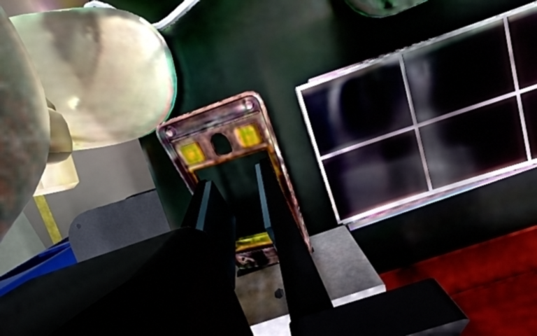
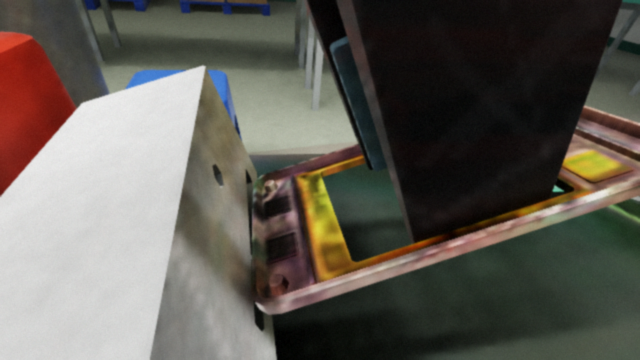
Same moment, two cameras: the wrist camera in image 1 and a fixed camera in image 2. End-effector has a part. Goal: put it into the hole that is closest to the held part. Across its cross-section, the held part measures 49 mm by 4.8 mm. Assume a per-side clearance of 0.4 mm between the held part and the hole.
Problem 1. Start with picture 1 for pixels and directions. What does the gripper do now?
Twist the part 9 degrees counterclockwise, as seen from its tail end. Then slide it straight in.
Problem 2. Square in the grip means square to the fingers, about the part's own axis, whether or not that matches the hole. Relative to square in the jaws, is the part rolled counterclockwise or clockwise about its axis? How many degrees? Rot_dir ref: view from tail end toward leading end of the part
Clockwise, 9 degrees
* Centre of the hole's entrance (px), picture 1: [274, 261]
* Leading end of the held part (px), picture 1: [274, 260]
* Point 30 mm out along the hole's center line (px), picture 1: [257, 224]
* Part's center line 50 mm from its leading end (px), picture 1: [244, 195]
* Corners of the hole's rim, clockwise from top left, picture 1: [237, 269], [311, 244], [314, 251], [236, 277]
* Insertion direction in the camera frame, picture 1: [0.33, 0.85, 0.40]
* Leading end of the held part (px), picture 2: [255, 232]
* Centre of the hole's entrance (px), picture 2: [253, 232]
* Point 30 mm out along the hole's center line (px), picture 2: [363, 196]
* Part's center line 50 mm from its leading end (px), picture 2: [438, 173]
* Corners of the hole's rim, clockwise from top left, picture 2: [245, 167], [251, 179], [264, 334], [255, 324]
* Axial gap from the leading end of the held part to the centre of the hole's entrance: 0.5 mm
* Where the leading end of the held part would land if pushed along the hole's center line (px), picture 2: [253, 233]
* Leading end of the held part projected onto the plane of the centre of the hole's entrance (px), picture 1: [274, 260]
